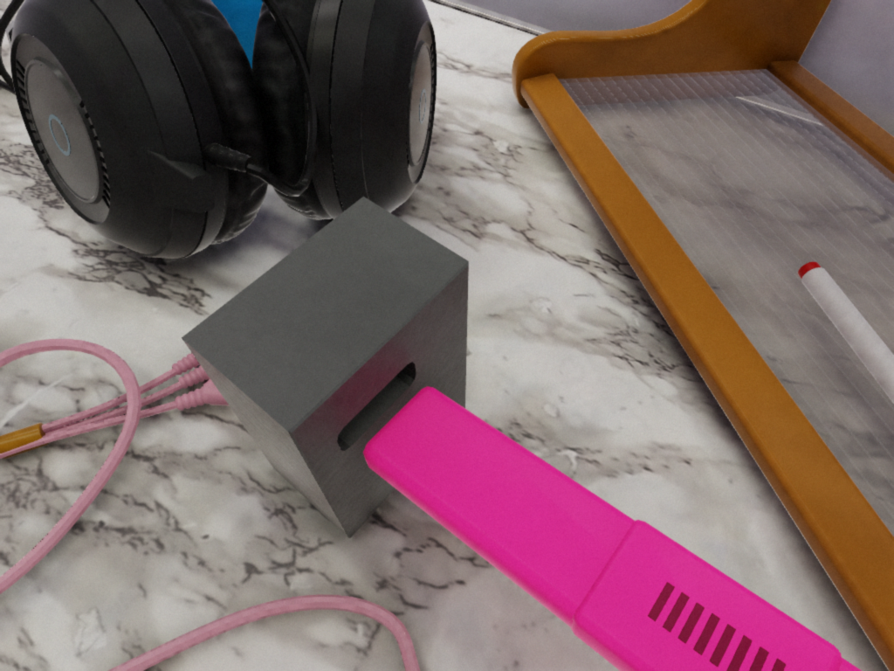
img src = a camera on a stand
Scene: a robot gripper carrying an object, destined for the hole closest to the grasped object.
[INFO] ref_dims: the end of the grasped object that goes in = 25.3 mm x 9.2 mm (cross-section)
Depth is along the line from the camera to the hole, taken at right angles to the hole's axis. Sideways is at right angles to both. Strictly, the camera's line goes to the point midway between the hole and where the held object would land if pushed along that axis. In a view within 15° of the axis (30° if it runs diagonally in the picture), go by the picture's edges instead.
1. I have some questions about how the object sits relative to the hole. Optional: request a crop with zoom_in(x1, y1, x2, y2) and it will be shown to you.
zoom_in(200, 141, 730, 671)
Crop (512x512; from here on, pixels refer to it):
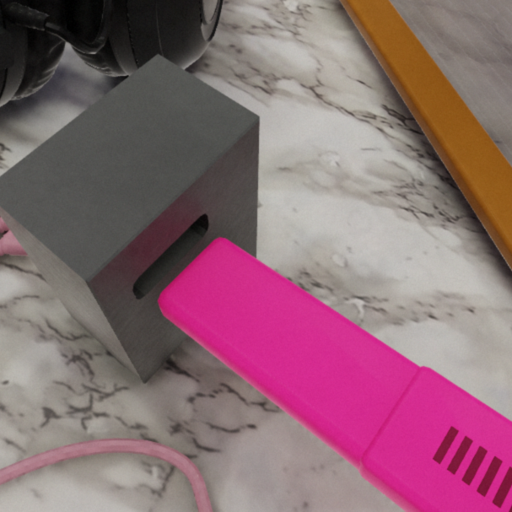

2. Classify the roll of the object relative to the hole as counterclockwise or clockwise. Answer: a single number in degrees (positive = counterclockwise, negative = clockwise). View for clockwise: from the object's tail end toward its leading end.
-3.6

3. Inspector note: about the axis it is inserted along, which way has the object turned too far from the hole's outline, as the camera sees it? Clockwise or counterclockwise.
clockwise

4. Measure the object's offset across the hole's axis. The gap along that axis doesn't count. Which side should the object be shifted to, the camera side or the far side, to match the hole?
The camera side, 6 mm.

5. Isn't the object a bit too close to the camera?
No

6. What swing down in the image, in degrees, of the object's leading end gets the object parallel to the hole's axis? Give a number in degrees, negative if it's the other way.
-2.2

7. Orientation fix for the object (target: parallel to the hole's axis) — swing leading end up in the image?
yes

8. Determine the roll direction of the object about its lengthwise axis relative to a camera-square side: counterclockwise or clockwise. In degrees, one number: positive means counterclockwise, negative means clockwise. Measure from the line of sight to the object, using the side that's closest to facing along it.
-21.0

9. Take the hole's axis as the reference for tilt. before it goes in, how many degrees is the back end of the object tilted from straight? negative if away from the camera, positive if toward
+5.7°

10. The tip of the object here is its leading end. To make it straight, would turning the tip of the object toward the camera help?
Yes

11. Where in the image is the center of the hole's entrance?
(172, 256)

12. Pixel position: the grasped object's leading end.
(188, 271)

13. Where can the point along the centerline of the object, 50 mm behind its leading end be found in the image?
(353, 390)

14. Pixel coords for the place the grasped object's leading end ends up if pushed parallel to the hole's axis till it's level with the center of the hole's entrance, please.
(178, 263)

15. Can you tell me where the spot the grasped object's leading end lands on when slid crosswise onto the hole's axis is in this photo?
(183, 264)
